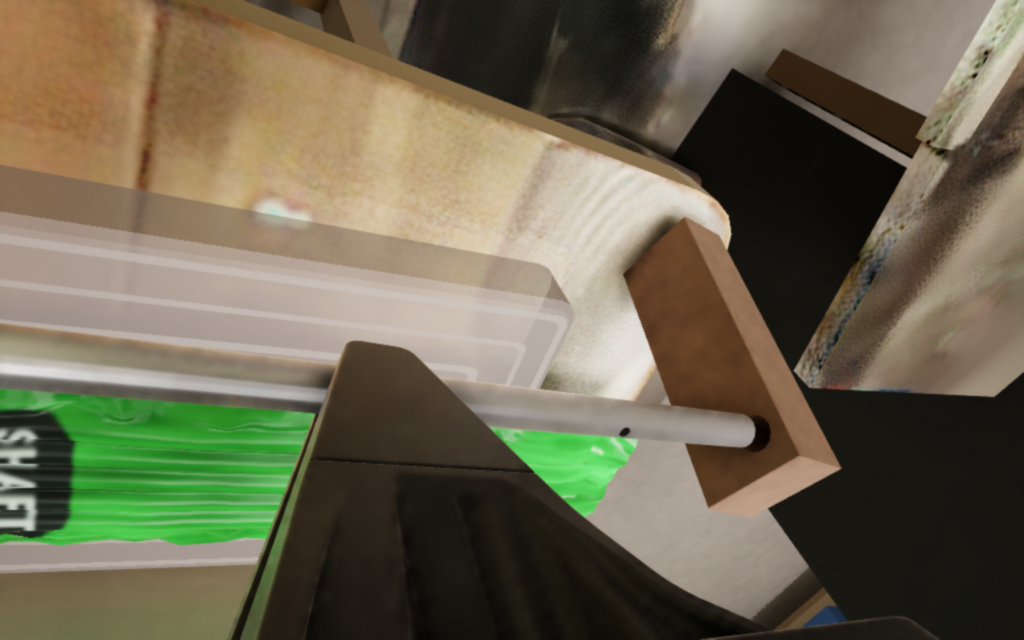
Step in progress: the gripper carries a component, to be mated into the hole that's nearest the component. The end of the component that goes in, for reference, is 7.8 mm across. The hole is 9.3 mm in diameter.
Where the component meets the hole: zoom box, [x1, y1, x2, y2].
[680, 370, 810, 500]
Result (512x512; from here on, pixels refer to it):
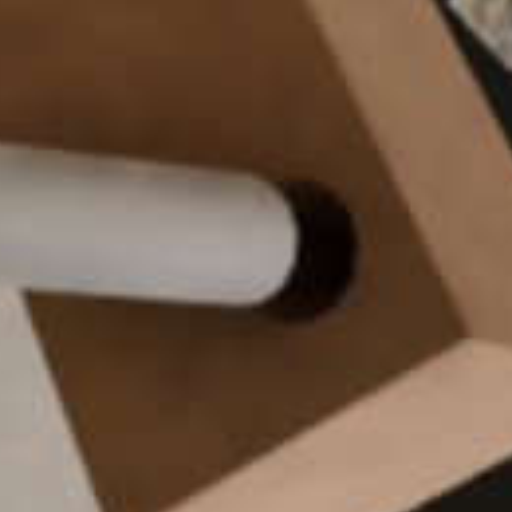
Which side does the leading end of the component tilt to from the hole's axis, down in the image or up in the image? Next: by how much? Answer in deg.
up, 7°
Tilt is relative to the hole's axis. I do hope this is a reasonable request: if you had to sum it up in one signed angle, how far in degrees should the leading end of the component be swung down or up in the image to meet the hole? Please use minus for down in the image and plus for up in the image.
-7°
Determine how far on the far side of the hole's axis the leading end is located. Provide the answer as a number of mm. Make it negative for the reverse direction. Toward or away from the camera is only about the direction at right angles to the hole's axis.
-2.0
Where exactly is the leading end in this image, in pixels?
(251, 240)
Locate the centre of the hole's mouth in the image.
(291, 251)
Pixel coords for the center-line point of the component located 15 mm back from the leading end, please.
(82, 223)
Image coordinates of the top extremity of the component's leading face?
(264, 176)
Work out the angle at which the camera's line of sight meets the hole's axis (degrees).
36°
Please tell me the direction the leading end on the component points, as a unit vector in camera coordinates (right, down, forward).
[0.83, 0.16, 0.54]
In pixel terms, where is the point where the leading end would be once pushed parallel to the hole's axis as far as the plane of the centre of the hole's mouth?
(317, 261)
